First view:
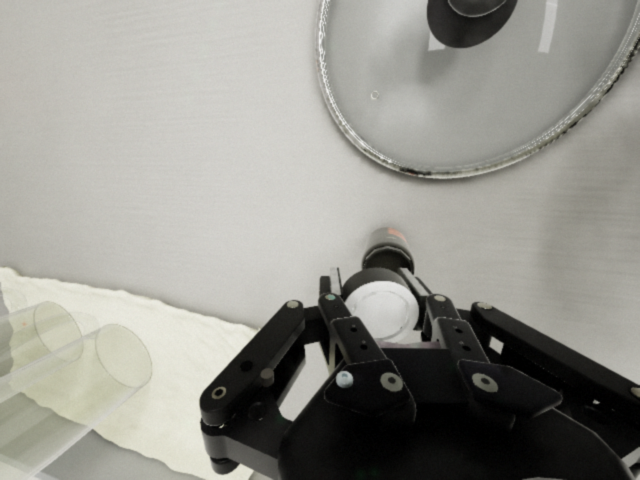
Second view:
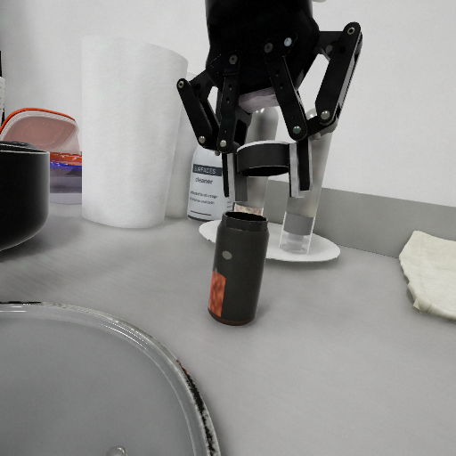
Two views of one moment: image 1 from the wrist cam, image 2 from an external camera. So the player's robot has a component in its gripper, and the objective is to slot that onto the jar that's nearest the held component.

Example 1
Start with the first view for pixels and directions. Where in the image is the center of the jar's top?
x=387, y=272
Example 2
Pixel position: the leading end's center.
x=373, y=298
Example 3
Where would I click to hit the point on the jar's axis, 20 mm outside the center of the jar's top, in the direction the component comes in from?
x=388, y=282
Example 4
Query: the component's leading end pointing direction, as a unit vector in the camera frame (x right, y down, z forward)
[0.00, -0.35, 0.94]
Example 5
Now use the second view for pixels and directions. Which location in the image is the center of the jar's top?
x=245, y=216
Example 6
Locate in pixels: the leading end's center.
x=265, y=171
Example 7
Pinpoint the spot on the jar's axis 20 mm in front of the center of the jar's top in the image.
x=249, y=190
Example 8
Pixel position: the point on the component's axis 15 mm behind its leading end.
x=264, y=151
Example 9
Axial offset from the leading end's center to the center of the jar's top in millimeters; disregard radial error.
35.0 mm
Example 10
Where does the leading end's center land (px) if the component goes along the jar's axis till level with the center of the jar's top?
x=258, y=217
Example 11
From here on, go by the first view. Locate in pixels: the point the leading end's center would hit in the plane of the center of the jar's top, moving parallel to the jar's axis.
x=375, y=277
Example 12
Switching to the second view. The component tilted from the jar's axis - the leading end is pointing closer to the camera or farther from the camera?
closer
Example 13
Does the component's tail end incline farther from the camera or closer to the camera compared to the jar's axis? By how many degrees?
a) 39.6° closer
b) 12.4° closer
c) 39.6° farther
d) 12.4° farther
d
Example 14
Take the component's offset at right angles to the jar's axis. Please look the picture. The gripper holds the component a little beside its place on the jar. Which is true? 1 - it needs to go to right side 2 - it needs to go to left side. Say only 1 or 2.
2
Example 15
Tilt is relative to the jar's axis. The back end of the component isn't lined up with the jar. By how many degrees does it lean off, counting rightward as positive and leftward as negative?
-10.8°
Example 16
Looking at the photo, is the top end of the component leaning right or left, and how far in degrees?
Left, 10.8°
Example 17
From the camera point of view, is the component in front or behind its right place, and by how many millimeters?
Behind, 1.8 mm
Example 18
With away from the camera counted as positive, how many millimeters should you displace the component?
-1.8 mm
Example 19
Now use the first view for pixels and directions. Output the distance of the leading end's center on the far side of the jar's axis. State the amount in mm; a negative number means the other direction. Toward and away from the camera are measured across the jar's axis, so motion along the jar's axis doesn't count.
4.5
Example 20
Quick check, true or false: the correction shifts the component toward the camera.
True
